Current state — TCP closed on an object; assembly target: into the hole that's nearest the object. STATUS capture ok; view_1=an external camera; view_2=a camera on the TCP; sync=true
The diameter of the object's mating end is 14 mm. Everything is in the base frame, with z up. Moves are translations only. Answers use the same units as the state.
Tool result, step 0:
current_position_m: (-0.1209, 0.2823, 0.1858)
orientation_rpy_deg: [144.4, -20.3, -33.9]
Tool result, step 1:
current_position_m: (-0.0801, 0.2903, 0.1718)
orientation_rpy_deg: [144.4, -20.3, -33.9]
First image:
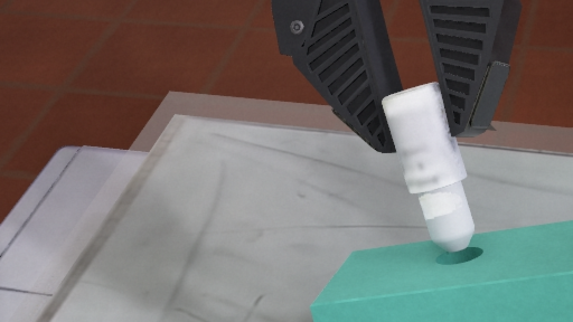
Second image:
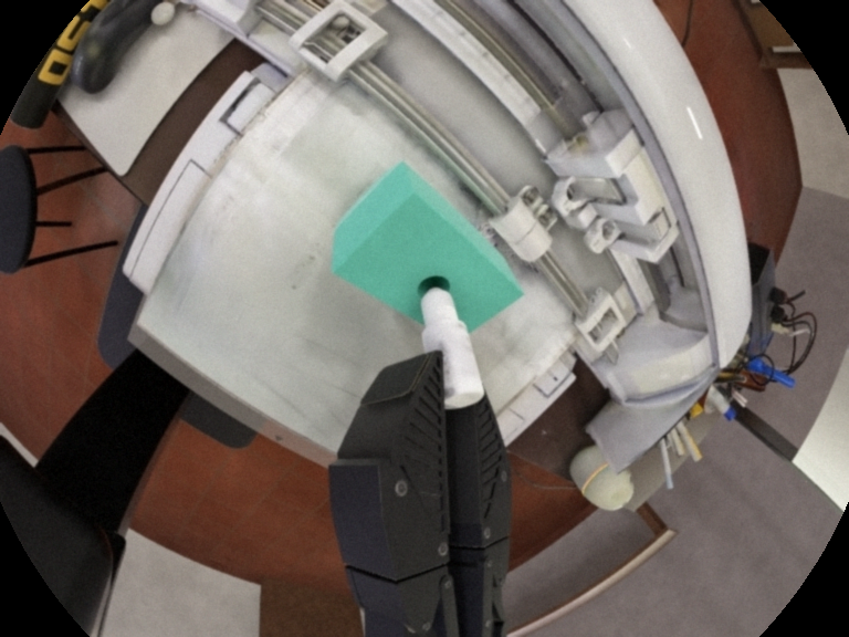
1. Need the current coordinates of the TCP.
(-0.0801, 0.2903, 0.1718)
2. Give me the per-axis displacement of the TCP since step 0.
(0.0408, 0.0080, -0.0140)
